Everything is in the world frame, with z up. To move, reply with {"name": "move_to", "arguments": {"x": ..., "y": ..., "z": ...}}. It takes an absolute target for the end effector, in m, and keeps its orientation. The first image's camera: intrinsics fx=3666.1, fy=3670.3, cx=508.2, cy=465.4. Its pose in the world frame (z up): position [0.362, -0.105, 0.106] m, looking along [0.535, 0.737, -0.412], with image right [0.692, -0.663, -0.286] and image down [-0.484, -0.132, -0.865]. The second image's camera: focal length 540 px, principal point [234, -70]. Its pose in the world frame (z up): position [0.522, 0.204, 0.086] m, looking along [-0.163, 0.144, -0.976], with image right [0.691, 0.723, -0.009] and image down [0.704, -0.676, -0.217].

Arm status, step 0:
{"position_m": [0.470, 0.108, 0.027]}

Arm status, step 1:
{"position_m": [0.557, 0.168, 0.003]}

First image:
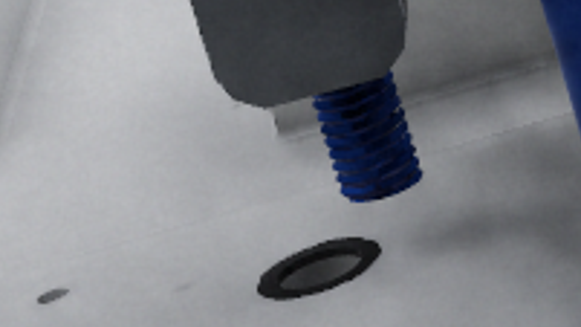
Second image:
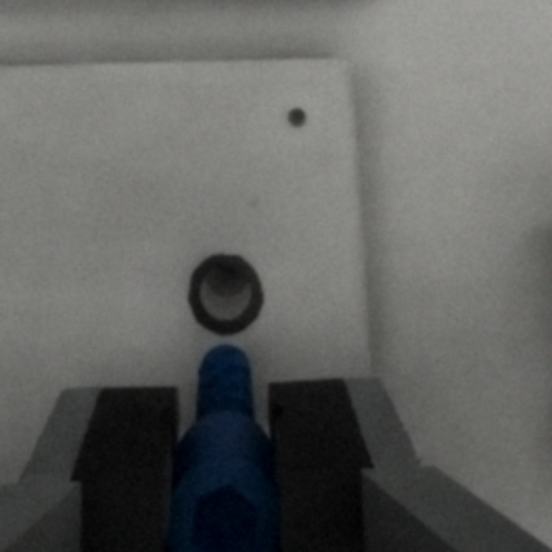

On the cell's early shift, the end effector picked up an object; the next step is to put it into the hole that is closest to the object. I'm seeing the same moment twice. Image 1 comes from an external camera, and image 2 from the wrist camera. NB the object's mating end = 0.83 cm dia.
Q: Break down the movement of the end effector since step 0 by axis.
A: [0.087, 0.060, -0.024]
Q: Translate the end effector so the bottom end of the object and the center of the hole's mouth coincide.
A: {"name": "move_to", "arguments": {"x": 0.551, "y": 0.174, "z": -0.003}}
